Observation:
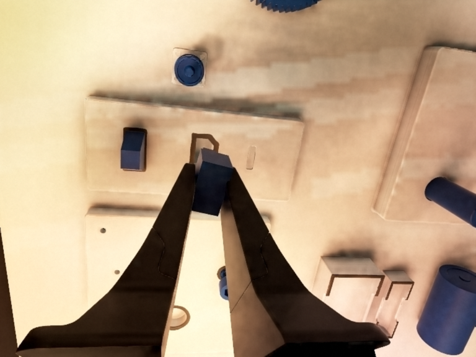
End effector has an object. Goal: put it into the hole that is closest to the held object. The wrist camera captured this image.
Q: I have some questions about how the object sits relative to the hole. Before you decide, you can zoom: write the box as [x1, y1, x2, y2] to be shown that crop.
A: [130, 100, 240, 210]
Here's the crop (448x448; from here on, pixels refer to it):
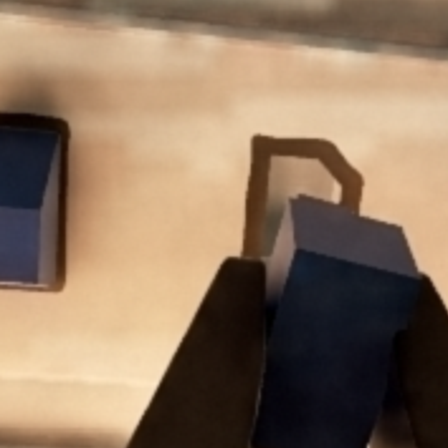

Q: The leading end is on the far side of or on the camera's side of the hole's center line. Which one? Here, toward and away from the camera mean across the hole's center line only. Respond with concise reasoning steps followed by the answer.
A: Leading end at [312, 270], hole at [301, 223]
Gap along the axis ≈ 34.4 mm
Pushed straight in, it lands at [297, 184]
Its miss has a component of 38.8 px towards the camera
Scale that way ≈ 7.03 px/mm
Offset = 38.8 / 7.03 = 5.5 mm
So: Camera's side

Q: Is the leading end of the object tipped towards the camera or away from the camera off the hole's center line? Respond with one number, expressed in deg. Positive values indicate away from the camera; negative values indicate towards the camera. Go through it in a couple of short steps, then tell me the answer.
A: Leading end at [312, 270]
20 mm back along its center line: [324, 338]
If it were straight, that would be at [324, 339]
The difference has a component of 0.3 px towards the camera
At about 9.37 px/mm, that's 0.3 / 9.37 = 0.0 mm
Its back end leans asin(0.0 / 20) = 0° that way
So: 0

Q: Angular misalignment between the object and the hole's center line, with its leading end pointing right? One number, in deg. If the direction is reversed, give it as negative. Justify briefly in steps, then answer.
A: Leading end at [312, 270]
20 mm back along its center line: [324, 338]
If it were straight, that would be at [324, 339]
The difference has a component of 0.5 px left
At about 10.28 px/mm, that's 0.5 / 10.28 = 0.0 mm
Its back end leans asin(0.0 / 20) = 0° that way
So: 0
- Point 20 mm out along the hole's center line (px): [309, 272]
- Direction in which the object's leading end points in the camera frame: [-0.14, -0.37, 0.92]
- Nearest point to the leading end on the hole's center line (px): [316, 315]
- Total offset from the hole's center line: 5.5 mm
